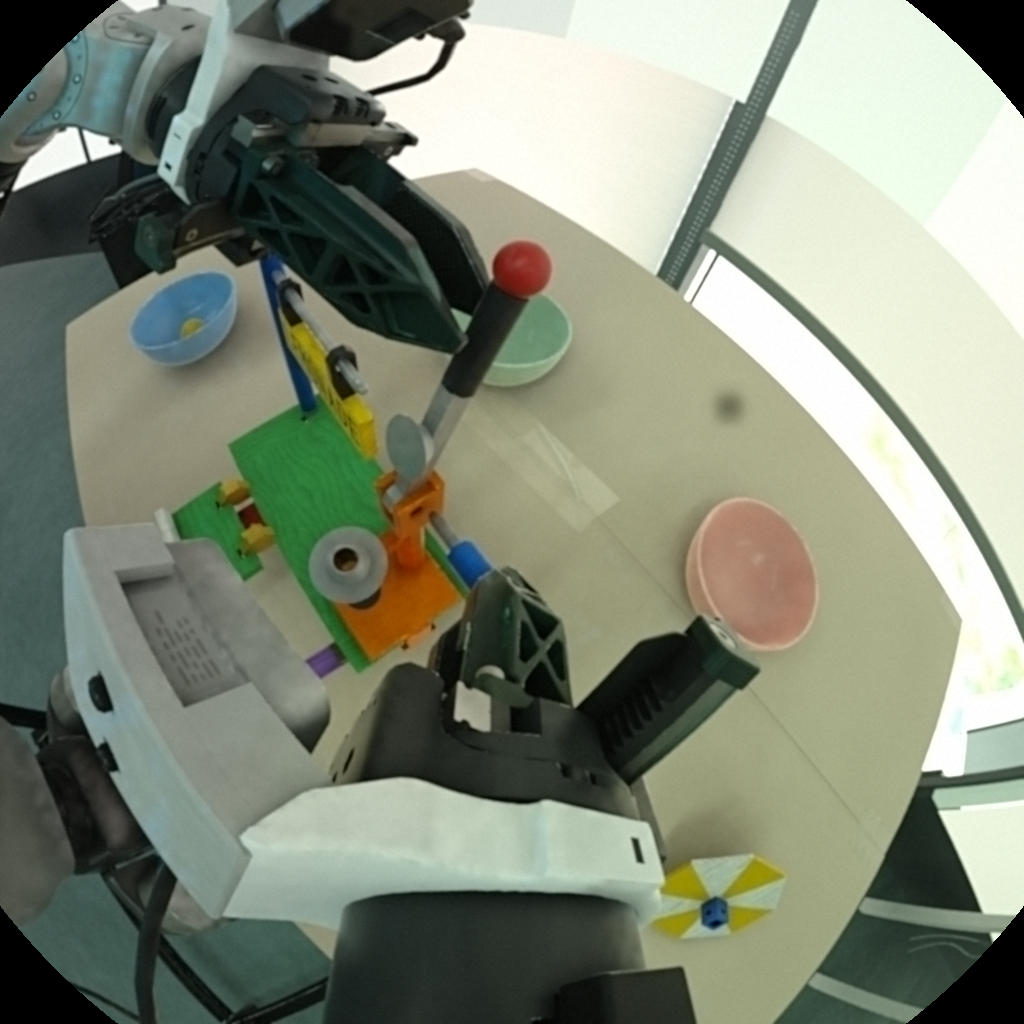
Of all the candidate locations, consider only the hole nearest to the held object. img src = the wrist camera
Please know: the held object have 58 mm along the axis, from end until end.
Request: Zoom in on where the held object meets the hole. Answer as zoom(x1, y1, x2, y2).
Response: zoom(390, 490, 490, 590)
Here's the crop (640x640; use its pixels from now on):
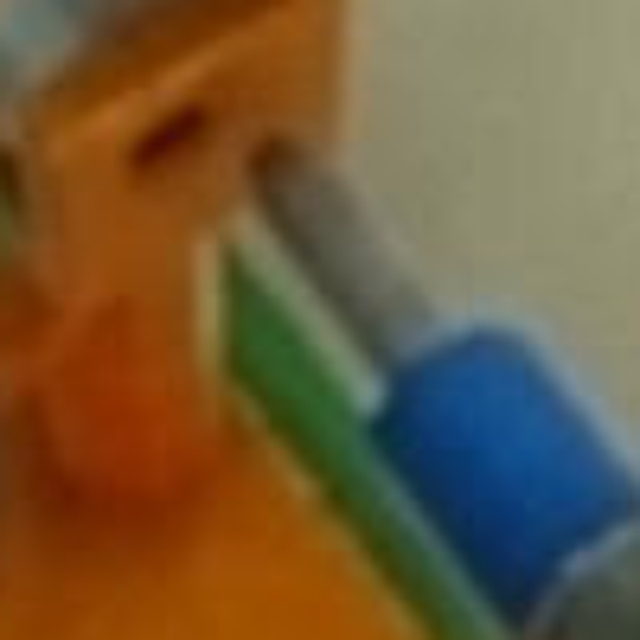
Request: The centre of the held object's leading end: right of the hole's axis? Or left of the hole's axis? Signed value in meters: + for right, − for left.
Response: 0.0045
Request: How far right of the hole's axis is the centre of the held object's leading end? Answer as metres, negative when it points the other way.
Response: 0.0045
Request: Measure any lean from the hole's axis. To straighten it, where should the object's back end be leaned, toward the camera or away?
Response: It should be leaned away from the camera.
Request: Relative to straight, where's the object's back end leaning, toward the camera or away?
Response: It's leaning toward the camera.
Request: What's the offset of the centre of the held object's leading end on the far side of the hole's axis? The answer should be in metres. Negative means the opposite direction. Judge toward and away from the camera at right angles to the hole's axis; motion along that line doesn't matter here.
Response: 0.0057
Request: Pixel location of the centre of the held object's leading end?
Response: (268, 154)
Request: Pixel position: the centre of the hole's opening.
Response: (170, 141)
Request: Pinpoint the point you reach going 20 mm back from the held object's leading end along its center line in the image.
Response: (417, 352)
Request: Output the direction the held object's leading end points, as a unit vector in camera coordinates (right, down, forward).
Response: [-0.56, -0.60, 0.56]
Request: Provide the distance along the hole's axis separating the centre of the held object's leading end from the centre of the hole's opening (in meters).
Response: 0.0027
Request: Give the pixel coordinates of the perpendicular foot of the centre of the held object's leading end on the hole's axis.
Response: (194, 172)
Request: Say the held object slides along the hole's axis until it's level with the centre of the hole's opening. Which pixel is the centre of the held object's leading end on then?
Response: (245, 124)
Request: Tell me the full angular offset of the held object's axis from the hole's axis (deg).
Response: 20.9
